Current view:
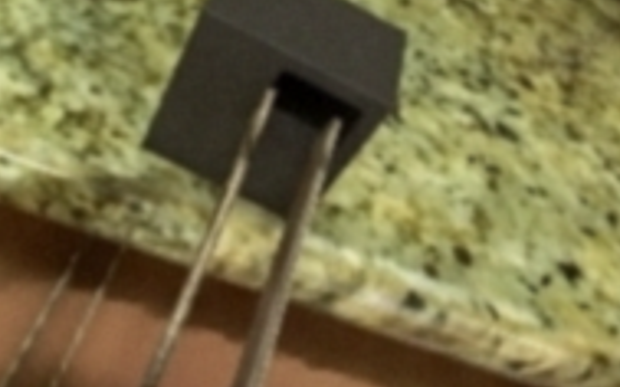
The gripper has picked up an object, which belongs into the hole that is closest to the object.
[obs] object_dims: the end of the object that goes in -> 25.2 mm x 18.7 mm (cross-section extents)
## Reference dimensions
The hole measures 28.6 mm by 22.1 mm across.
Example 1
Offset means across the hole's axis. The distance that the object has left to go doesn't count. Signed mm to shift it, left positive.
-3.0 mm
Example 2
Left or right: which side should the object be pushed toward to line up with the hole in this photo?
right
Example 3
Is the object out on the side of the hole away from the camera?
Yes
